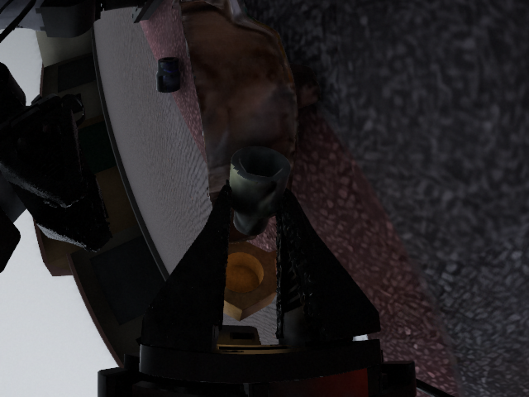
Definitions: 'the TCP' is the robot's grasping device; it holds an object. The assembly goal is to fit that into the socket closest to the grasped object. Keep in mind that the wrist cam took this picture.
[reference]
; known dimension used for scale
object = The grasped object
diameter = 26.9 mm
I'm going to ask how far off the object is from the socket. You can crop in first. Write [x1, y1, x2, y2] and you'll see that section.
[140, 110, 350, 320]
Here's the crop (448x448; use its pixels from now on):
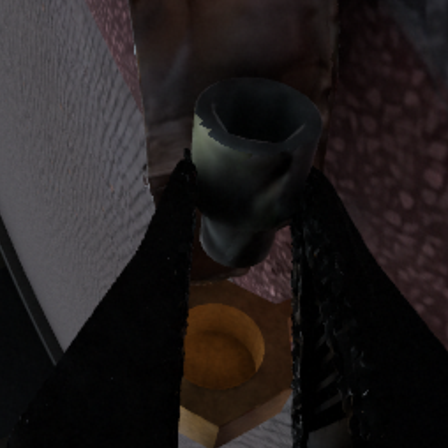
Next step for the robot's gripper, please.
Shift the object 9.7 mm toward the camera. Then guide it straight in.
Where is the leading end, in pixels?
(236, 239)
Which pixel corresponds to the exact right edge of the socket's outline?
(264, 352)
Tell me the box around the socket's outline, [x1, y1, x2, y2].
[167, 303, 264, 389]
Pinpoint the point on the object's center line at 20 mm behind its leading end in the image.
(245, 187)
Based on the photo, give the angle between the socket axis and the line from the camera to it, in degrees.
27
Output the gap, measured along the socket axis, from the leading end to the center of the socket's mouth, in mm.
43.5
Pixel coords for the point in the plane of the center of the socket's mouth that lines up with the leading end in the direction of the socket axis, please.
(222, 319)
